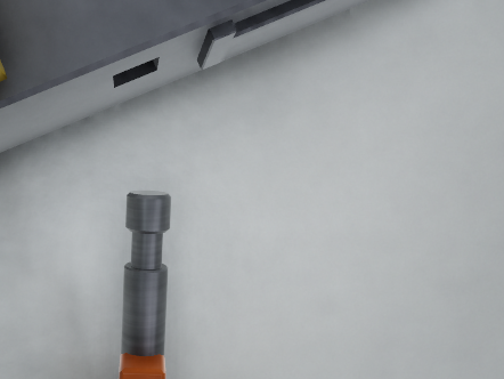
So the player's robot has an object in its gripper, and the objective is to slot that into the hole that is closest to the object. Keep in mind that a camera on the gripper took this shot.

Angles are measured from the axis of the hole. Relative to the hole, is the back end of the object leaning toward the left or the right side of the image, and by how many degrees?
Toward the left side, 25 degrees
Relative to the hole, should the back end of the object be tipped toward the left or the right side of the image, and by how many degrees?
Toward the right side, 25 degrees
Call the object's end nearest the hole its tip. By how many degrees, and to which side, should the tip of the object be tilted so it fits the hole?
25° to the left
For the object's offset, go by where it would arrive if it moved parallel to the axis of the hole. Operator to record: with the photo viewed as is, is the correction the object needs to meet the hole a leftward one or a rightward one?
Rightward
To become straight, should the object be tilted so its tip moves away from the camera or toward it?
It should be tilted so its tip moves away from the camera.
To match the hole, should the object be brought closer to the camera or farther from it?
Farther
